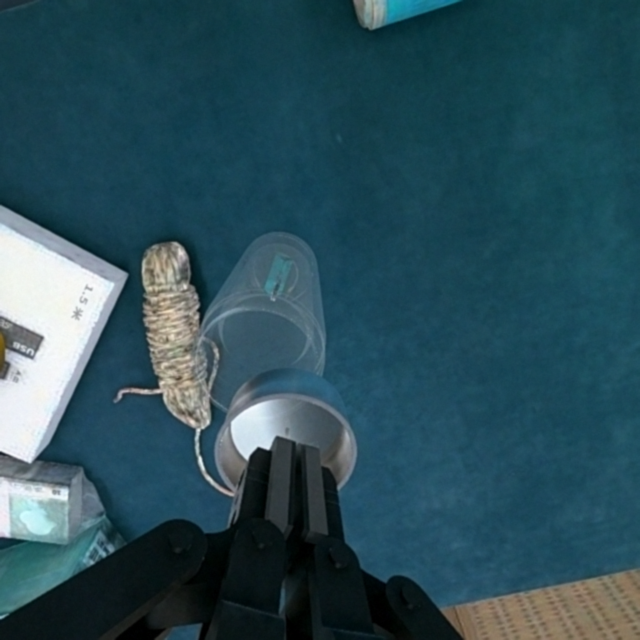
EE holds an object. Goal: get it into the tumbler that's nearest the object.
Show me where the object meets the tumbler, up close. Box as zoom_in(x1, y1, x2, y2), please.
zoom_in(130, 250, 440, 560)
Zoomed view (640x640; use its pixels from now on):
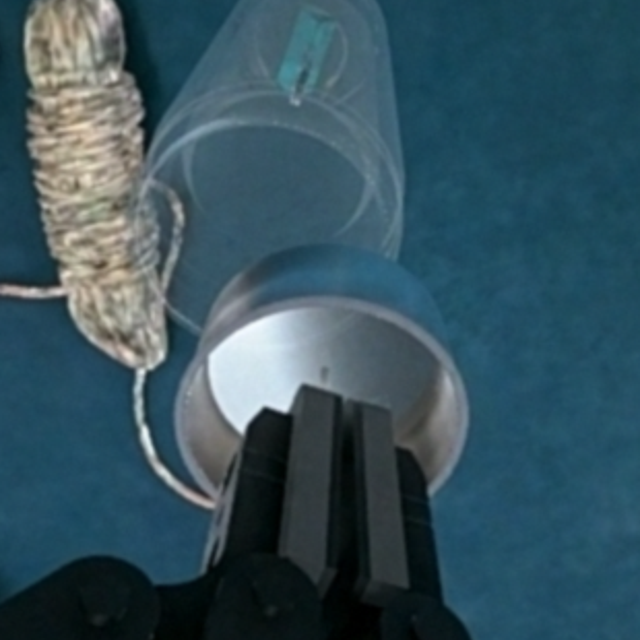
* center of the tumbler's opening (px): (264, 239)
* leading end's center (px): (325, 351)
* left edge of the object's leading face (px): (203, 337)
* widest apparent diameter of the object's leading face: 244 px
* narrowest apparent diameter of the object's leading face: 205 px
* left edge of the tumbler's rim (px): (141, 223)
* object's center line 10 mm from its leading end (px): (324, 383)
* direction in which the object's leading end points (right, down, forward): [-0.05, -0.36, 0.93]
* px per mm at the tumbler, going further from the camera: 4.0
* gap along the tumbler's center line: 31.8 mm
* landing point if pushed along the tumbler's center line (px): (330, 270)
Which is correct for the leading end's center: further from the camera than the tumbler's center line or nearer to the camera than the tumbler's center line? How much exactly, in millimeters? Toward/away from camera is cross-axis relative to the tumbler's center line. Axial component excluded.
5.9 mm further
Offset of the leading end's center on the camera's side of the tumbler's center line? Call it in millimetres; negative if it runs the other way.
-5.9
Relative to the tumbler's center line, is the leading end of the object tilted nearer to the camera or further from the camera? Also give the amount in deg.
0.2° nearer
